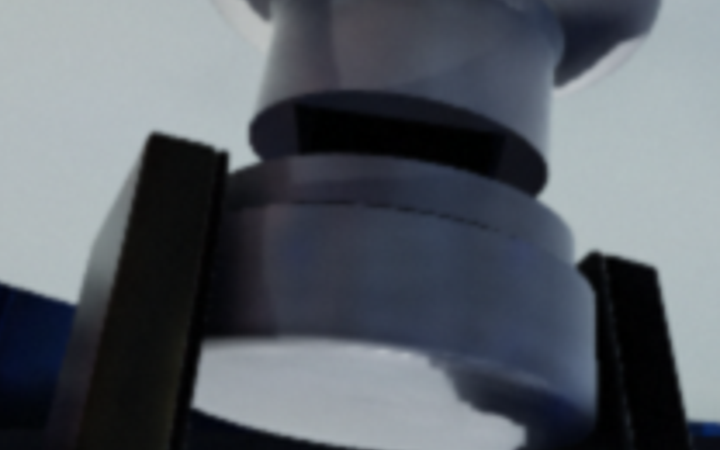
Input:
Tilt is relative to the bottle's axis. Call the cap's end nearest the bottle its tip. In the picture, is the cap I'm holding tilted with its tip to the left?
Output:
Yes
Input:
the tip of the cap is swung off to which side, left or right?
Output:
left
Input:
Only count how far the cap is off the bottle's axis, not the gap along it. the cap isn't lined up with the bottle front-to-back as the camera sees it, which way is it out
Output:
forward, toward the camera
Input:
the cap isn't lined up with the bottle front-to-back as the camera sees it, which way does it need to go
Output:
back, away from the camera
